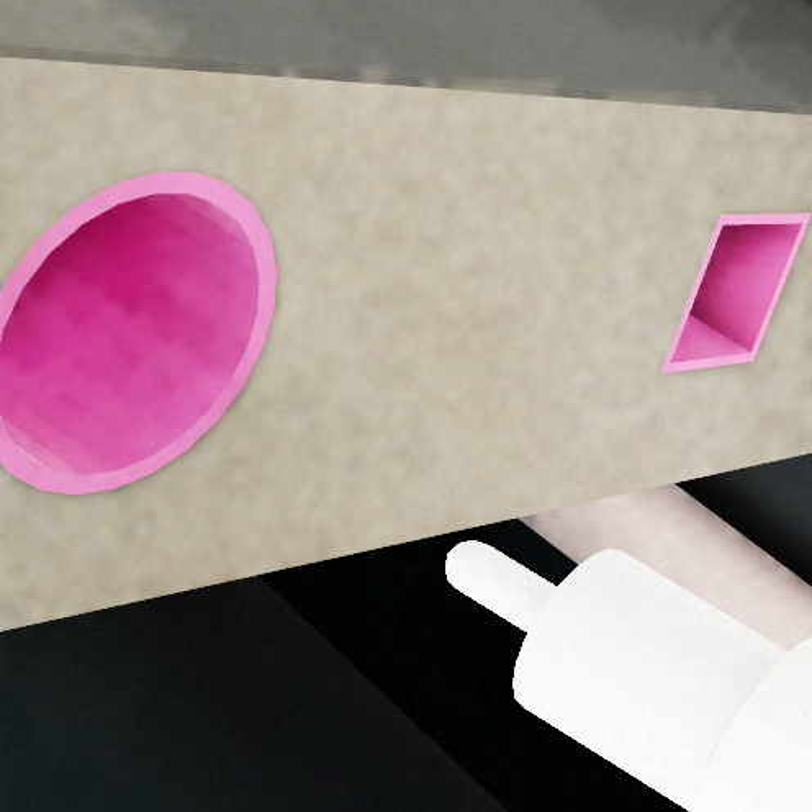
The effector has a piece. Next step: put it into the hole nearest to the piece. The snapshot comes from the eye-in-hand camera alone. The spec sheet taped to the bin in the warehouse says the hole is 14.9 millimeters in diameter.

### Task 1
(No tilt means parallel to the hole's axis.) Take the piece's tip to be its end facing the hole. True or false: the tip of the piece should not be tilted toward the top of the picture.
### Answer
False

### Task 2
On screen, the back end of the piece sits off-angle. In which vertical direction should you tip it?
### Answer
Down

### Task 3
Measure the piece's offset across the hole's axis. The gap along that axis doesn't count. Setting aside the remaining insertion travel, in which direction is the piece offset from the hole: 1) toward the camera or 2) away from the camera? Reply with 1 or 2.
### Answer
2

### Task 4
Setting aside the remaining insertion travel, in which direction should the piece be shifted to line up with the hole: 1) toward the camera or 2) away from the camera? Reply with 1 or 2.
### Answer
1

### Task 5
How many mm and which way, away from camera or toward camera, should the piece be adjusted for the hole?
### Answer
4.4 mm toward the camera.

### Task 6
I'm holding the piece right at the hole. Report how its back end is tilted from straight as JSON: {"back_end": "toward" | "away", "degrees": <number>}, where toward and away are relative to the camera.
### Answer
{"back_end": "away", "degrees": 3.8}

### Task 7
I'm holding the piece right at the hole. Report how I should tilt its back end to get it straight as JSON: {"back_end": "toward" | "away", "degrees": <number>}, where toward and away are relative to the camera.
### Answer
{"back_end": "toward", "degrees": 3.8}
